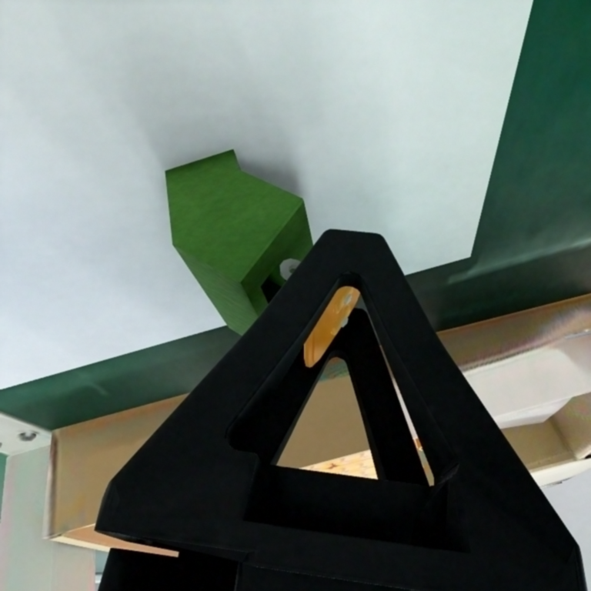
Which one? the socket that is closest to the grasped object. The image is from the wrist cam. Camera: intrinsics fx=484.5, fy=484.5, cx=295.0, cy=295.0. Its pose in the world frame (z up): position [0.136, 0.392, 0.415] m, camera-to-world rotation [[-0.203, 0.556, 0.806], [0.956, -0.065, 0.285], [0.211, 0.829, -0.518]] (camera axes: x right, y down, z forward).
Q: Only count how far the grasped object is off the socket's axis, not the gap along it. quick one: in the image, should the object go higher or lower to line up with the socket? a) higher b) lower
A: b

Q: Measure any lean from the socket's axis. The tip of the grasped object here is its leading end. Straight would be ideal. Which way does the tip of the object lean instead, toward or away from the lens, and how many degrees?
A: Toward the lens, 4°

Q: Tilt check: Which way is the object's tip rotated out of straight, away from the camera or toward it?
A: The tip is rotated 4° toward the camera.

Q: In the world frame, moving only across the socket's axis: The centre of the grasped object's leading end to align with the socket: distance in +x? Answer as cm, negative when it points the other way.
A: 1.00

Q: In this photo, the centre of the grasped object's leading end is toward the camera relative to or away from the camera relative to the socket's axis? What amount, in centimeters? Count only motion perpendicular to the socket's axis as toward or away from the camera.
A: toward, 0.99 cm

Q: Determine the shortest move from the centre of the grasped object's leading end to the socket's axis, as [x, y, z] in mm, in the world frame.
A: [10.0, 3.6, -0.2]

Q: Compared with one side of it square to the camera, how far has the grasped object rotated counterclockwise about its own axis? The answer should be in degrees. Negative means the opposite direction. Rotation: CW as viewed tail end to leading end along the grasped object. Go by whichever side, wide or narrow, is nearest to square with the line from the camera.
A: -28

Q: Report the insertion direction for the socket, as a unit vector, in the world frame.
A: [0.22, -0.64, -0.73]

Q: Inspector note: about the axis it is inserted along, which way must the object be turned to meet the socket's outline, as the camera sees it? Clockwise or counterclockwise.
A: counterclockwise

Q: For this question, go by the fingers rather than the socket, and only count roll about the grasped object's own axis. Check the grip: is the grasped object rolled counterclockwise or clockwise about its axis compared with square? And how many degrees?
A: counterclockwise, 1°
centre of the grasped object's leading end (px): (282, 277)
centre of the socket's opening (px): (275, 288)
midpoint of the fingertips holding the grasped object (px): (347, 275)
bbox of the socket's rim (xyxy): [260, 262, 288, 312]
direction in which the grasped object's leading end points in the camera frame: [-0.84, -0.45, 0.30]
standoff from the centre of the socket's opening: 0.48 cm
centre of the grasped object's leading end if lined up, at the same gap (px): (288, 295)
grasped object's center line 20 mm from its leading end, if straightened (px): (343, 310)
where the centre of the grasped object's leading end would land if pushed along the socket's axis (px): (268, 270)
